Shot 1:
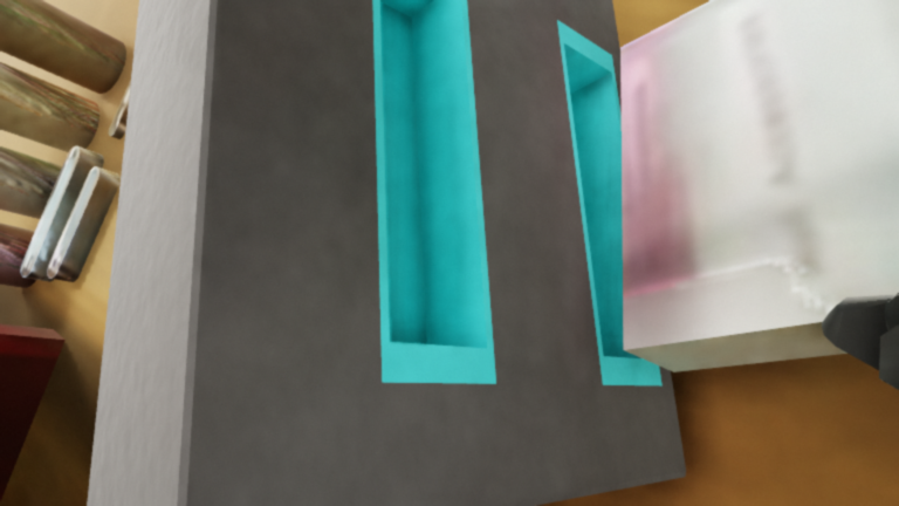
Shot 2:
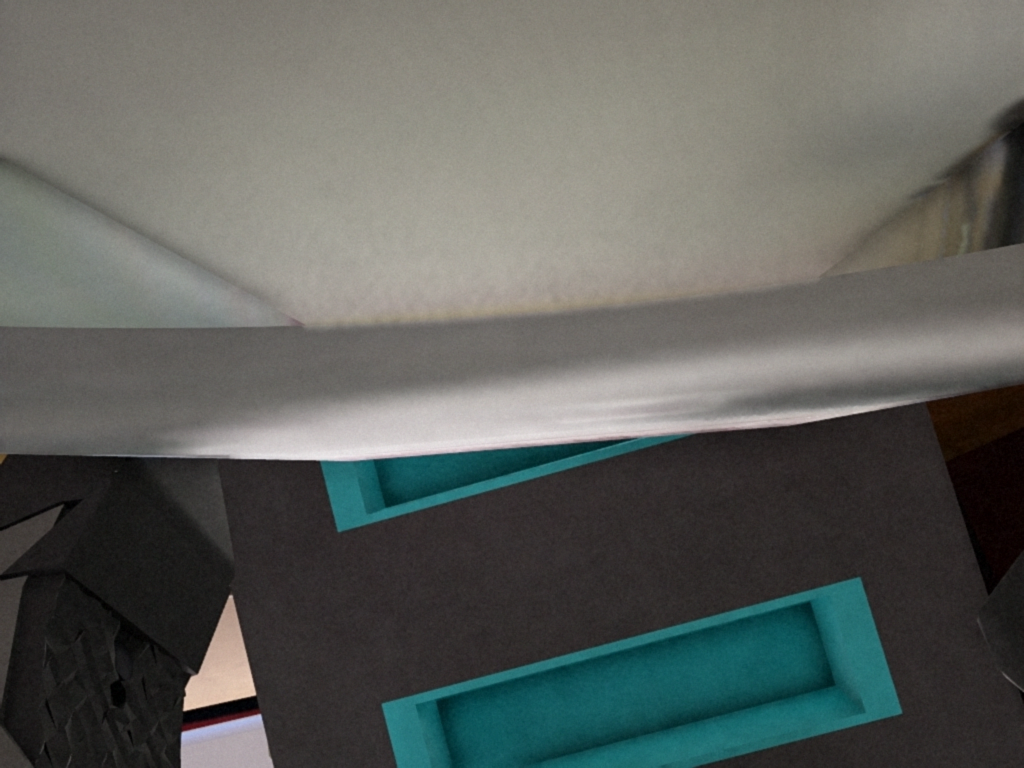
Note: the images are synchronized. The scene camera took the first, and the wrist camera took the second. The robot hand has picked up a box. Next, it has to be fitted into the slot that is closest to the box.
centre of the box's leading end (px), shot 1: x=645, y=200
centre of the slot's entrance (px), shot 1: x=608, y=197
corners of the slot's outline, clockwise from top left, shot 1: x=563, y=42, x=611, y=72, x=654, y=359, x=603, y=356
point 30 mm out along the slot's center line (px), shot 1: x=743, y=148
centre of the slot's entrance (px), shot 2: x=551, y=404
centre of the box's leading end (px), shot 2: x=562, y=385
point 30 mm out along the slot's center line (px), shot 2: x=546, y=394
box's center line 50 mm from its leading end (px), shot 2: x=571, y=335
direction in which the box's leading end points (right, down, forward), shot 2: [0.04, 0.10, 0.99]
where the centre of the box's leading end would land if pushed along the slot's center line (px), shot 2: x=563, y=388
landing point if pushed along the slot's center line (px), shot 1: x=615, y=210
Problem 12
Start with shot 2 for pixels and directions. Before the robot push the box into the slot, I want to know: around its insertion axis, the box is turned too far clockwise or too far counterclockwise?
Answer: Too far clockwise
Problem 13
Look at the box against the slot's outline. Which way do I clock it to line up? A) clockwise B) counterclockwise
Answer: B
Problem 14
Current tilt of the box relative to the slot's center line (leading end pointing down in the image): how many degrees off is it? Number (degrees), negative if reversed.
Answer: 2
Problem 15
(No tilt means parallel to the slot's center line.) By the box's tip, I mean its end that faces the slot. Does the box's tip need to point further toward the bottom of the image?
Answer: No
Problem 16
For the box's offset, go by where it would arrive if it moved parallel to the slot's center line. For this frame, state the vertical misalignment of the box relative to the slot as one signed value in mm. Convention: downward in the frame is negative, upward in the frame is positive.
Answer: +2.8 mm
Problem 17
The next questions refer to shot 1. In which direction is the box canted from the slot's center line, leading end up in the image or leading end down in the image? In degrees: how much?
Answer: up, 2°
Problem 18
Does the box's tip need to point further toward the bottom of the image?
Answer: Yes
